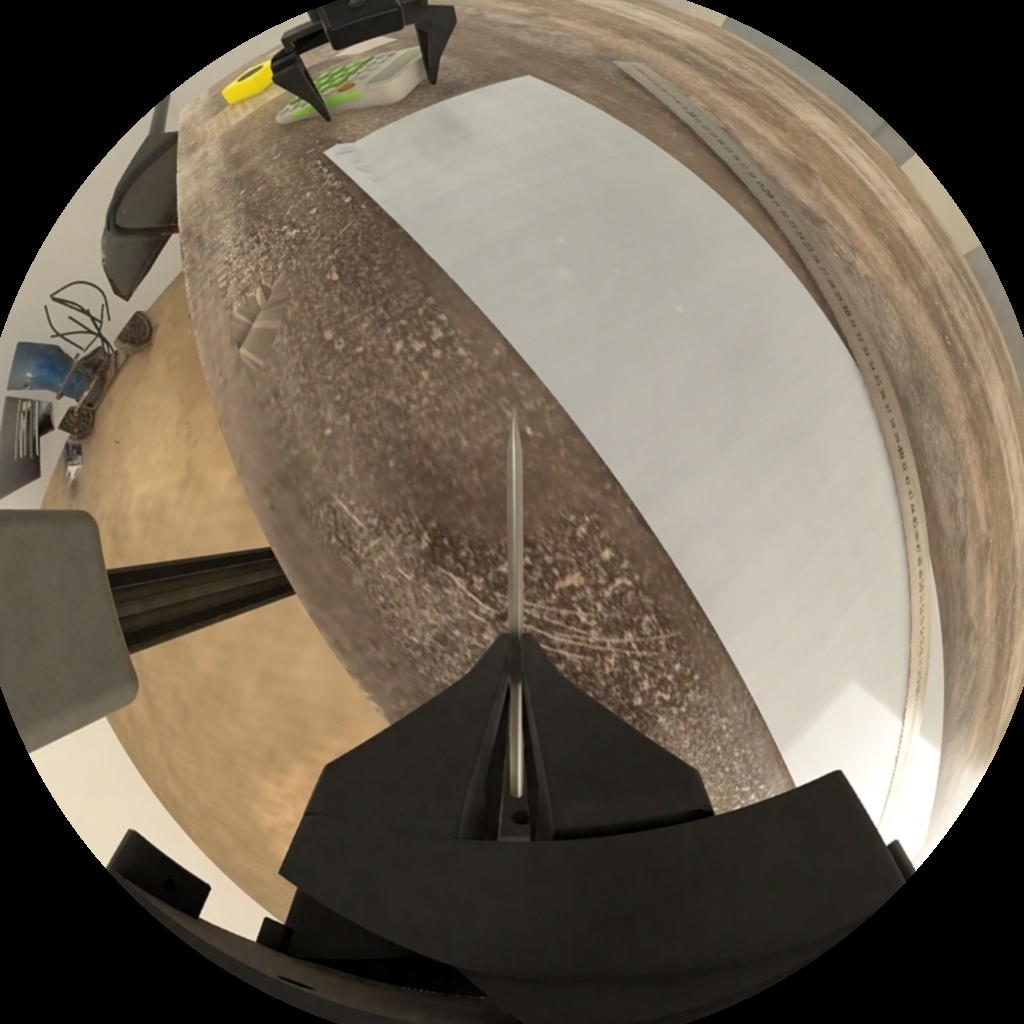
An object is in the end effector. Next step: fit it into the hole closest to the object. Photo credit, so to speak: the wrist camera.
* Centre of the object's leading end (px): (516,794)
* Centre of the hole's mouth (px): (522,817)
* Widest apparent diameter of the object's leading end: 12 px
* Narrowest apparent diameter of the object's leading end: 8 px
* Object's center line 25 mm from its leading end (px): (516,744)
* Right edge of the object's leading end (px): (523,794)
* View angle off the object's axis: 46 deg
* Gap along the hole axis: 6.0 mm
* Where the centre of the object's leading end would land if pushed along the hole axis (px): (517,805)
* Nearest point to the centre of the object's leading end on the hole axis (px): (522,806)
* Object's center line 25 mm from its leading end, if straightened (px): (515,743)
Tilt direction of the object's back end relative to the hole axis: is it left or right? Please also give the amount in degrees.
Right, 1 deg
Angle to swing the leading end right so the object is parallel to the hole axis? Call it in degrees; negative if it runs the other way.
1
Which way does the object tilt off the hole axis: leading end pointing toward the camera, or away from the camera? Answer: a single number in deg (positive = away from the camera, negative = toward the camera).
1
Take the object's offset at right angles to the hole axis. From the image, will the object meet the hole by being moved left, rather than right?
No
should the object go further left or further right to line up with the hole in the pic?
further right
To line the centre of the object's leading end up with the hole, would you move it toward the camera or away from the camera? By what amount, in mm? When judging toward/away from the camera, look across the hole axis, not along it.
Toward, 6.7 mm
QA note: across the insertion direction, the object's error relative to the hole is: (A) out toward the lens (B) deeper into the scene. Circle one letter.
B
